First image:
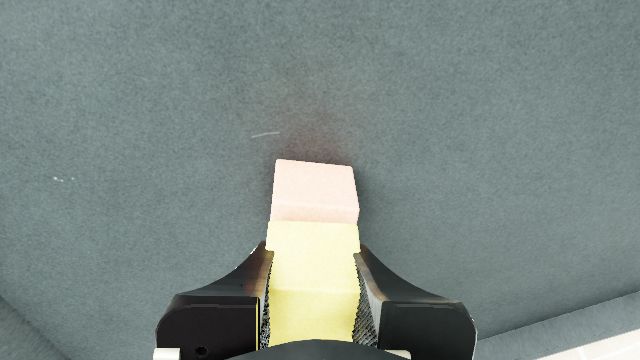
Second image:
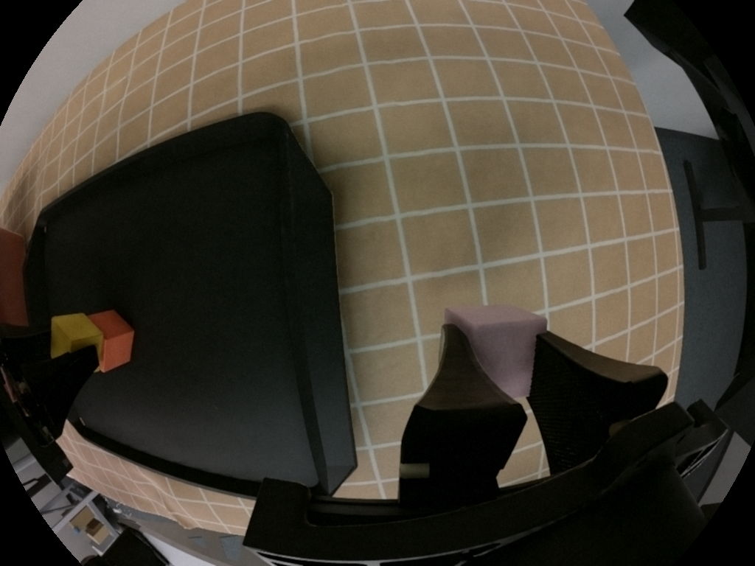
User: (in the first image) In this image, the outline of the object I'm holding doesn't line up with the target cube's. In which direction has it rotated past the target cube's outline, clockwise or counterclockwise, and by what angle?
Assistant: Counterclockwise, 4°.
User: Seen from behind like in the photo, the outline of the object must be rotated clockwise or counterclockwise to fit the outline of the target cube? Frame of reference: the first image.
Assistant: clockwise
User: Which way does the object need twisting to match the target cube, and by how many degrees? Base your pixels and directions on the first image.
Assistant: Clockwise, 4°
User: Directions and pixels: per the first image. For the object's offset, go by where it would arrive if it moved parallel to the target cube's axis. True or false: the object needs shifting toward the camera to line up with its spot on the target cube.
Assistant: True
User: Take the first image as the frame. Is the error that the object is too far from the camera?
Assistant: Yes
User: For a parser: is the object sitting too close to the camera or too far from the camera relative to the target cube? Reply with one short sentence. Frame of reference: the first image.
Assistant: It is too far from the camera.
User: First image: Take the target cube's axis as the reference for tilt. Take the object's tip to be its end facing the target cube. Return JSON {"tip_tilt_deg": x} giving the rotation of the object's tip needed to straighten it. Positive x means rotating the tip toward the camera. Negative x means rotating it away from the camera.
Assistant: {"tip_tilt_deg": -6}
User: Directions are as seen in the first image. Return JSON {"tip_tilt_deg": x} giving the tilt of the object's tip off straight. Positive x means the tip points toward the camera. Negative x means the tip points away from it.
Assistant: {"tip_tilt_deg": 6}
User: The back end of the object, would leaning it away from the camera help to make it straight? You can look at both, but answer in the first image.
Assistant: No
